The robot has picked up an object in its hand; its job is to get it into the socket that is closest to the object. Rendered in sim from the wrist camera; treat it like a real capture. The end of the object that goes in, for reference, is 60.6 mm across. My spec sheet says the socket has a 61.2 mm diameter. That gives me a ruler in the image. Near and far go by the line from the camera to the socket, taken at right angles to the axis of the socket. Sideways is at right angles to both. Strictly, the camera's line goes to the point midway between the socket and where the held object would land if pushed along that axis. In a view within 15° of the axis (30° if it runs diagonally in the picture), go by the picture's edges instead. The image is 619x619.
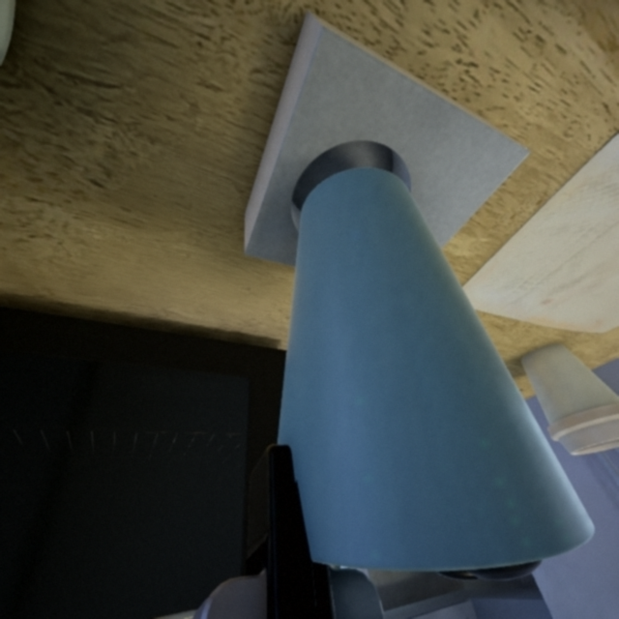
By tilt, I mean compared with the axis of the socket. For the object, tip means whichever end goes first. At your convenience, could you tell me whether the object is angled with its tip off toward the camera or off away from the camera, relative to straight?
Toward
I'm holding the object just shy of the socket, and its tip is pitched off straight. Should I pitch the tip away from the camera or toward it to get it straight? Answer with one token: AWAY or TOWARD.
AWAY
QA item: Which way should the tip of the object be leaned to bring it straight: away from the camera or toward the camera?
The tip should be leaned 11° away from the camera.
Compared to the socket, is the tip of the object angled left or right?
Right.
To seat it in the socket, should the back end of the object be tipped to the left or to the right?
right
